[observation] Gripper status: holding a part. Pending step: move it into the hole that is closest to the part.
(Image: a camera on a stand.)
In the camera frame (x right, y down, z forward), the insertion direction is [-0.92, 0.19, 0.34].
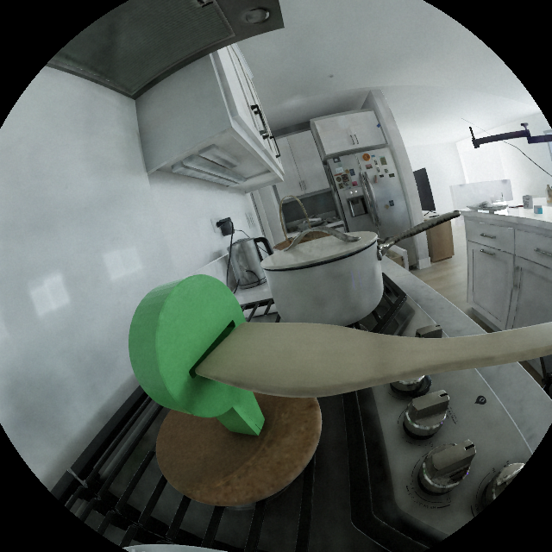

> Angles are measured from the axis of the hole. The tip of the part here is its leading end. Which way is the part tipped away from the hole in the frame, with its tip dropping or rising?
rising

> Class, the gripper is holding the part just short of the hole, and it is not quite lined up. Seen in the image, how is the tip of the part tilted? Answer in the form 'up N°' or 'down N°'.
up 9°

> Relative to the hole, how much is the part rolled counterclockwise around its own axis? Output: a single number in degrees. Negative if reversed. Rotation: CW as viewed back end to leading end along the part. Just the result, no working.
-1

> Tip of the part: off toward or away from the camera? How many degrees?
Away, 2°

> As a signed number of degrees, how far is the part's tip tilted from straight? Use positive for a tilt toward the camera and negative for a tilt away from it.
-2°

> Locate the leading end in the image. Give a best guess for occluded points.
(219, 344)

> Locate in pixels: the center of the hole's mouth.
(215, 345)

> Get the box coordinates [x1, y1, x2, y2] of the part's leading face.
[193, 322, 240, 371]

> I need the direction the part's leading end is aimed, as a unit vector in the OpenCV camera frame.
[-0.90, 0.05, 0.43]

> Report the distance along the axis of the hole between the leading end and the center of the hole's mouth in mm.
4.3 mm

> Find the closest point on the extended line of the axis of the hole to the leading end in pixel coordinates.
(220, 345)

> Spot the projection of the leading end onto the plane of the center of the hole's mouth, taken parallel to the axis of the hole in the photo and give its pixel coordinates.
(214, 345)

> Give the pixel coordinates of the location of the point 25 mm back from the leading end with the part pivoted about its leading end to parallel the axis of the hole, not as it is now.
(251, 343)

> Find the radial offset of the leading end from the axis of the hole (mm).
0.6
